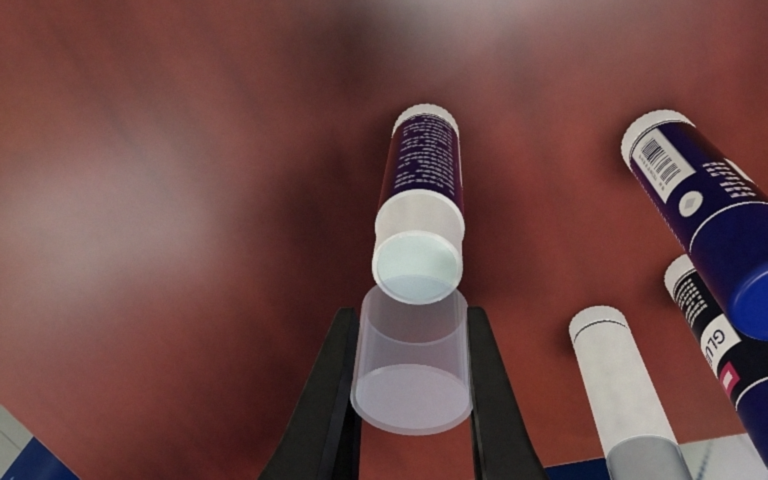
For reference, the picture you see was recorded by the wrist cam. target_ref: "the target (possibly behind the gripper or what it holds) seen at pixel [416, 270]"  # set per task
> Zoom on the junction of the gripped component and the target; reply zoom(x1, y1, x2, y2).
zoom(240, 140, 530, 430)
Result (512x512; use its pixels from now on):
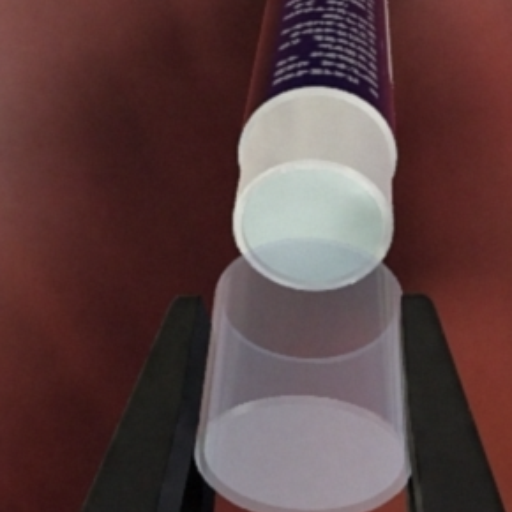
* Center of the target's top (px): (312, 229)
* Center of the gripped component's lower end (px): (308, 303)
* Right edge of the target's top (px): (393, 235)
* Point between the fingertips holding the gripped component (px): (303, 311)
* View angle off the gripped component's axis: 48°
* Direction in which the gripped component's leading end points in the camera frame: [0.07, -0.66, 0.75]
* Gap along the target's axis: 10.5 mm
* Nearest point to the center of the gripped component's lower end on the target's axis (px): (309, 276)
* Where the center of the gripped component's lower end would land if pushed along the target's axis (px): (311, 256)
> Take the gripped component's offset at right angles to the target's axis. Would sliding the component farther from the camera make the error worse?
Yes
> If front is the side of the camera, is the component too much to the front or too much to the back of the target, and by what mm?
Too much to the back, 4.6 mm.
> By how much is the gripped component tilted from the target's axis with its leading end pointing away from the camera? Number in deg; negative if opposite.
-9
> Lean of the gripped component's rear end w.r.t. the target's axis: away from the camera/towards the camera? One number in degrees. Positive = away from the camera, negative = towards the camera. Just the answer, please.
9
